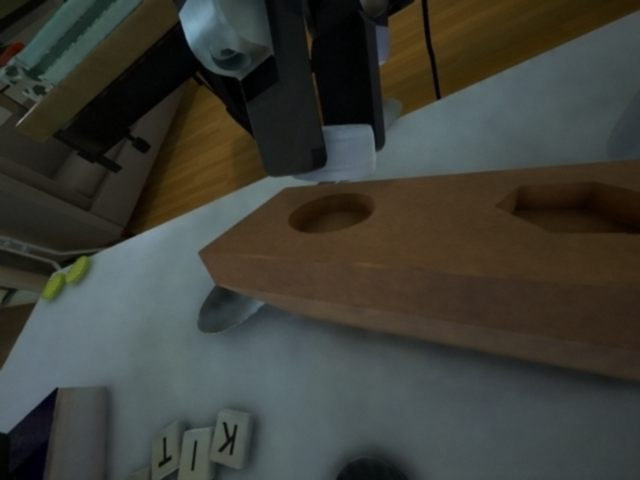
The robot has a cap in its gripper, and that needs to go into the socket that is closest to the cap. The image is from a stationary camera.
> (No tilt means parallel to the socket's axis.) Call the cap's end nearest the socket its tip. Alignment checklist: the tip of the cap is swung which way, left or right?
left
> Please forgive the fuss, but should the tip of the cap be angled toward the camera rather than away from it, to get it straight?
No
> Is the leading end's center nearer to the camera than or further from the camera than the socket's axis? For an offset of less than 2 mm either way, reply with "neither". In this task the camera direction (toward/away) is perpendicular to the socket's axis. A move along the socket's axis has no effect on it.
Further
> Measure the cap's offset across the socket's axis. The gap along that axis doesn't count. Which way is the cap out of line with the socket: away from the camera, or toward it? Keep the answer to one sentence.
It is out of line away from the camera.
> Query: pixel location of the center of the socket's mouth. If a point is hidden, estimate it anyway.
[331, 210]
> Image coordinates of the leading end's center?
[332, 170]
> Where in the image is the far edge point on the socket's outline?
[328, 195]
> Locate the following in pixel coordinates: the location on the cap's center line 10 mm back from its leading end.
[330, 138]
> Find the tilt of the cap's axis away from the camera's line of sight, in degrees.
78
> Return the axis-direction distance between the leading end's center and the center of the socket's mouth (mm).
12
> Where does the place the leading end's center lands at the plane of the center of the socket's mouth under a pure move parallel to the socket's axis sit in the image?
[338, 202]
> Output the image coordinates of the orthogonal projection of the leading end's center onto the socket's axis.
[324, 177]
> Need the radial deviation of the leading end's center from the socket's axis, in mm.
6
